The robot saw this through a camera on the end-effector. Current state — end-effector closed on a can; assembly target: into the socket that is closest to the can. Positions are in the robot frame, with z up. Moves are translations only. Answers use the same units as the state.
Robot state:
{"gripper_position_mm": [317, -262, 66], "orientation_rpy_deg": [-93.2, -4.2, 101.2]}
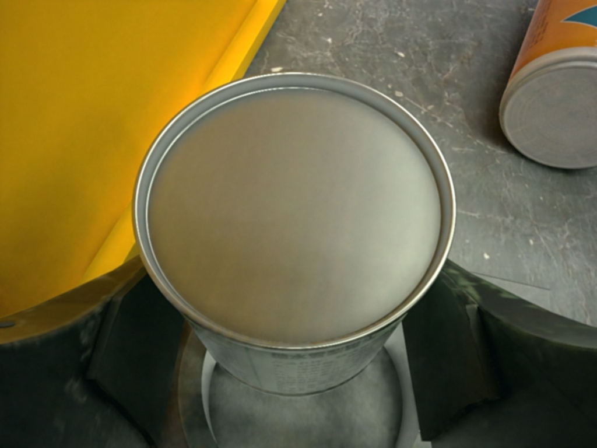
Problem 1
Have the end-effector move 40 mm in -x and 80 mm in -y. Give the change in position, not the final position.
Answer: [-40, -80, 0]
